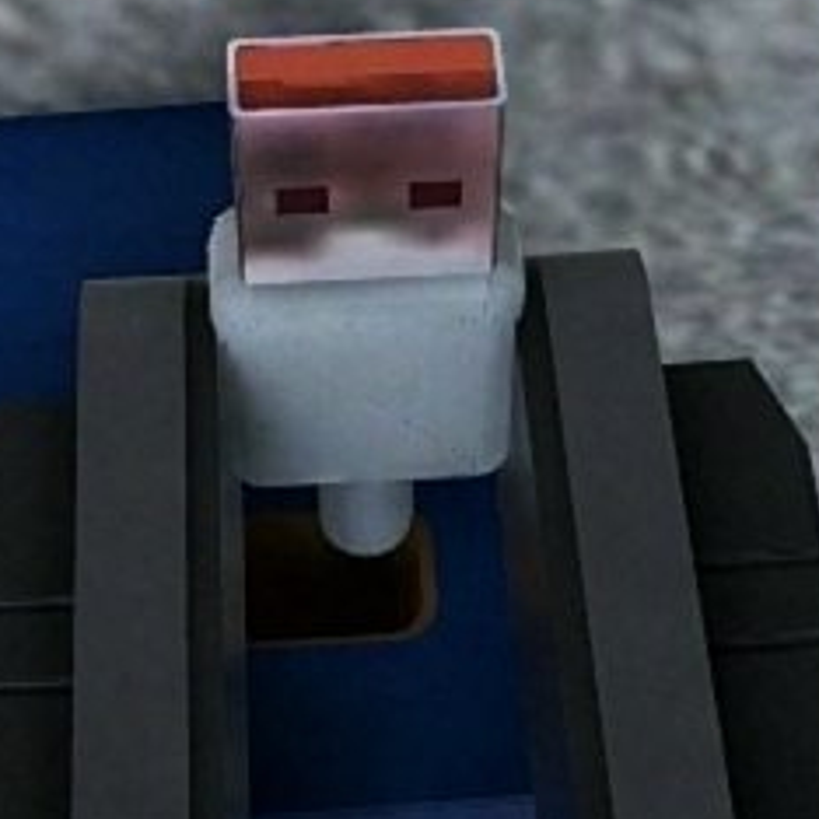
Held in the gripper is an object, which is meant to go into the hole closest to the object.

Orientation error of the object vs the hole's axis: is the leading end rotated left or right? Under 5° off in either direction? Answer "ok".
ok

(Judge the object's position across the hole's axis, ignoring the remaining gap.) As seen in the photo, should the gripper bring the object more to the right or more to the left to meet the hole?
It should bring it more to the left.

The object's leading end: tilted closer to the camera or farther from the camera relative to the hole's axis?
Closer

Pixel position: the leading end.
(365, 519)

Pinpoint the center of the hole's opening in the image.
(282, 578)

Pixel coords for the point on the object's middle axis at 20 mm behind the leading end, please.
(365, 301)

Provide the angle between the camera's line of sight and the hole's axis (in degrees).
26

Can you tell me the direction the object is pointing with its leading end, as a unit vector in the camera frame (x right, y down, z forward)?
[0.02, 0.62, 0.78]

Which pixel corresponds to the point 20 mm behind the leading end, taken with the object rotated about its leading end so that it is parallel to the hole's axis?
(360, 332)

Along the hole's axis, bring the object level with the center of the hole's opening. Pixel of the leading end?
(367, 577)
